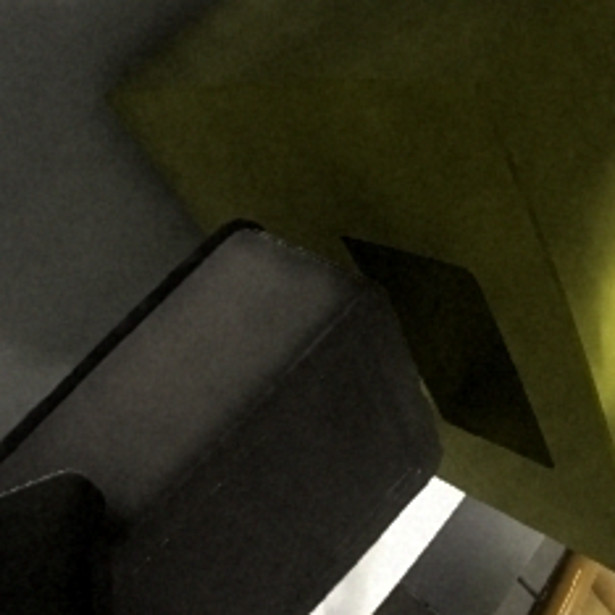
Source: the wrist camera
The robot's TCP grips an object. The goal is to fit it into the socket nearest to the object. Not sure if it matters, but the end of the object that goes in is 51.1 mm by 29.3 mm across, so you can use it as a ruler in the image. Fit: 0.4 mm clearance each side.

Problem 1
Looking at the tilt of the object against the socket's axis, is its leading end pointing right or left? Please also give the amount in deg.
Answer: right, 1°

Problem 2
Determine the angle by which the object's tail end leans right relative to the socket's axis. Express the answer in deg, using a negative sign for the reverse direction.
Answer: -1

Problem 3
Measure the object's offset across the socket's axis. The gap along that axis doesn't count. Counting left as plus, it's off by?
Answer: 14.9 mm

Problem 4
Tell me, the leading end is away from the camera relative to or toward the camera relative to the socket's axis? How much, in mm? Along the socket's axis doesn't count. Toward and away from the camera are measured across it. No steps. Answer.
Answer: toward, 9.0 mm

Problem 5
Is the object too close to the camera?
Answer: Yes.

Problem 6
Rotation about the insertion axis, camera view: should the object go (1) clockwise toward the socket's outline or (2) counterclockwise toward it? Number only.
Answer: 2

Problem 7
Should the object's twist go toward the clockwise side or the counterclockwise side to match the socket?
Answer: counterclockwise
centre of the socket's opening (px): [455, 357]
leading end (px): [359, 335]
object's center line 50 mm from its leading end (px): [145, 561]
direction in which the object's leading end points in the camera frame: [0.69, -0.71, 0.11]
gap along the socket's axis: 12.5 mm
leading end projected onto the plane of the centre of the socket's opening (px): [405, 283]
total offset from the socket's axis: 17.4 mm
